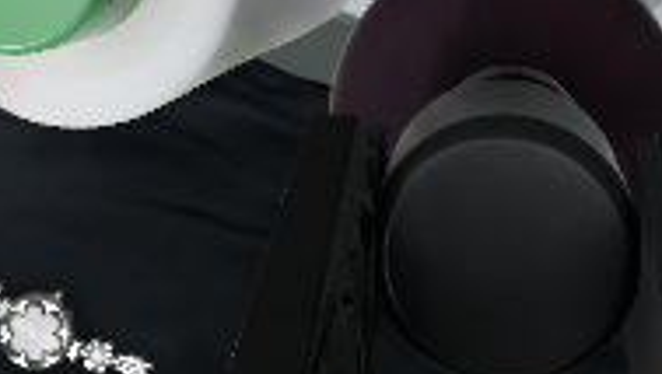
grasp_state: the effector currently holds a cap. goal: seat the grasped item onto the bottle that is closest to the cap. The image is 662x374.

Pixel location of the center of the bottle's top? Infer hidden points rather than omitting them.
[511, 154]
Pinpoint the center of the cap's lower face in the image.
[502, 195]
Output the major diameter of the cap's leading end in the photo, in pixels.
237 px
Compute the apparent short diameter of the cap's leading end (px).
231 px
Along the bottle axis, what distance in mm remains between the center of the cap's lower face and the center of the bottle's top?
Unclear when looking along the axis: about 15 to 33 mm. A look from the side would settle it.
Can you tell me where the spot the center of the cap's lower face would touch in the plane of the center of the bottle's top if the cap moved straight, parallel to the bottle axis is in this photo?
[501, 164]
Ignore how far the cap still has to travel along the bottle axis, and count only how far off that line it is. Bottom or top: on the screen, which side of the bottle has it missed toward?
bottom
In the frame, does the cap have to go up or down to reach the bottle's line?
It has to go up in the frame.
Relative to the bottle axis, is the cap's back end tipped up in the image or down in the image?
down
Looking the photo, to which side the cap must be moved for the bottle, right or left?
Right
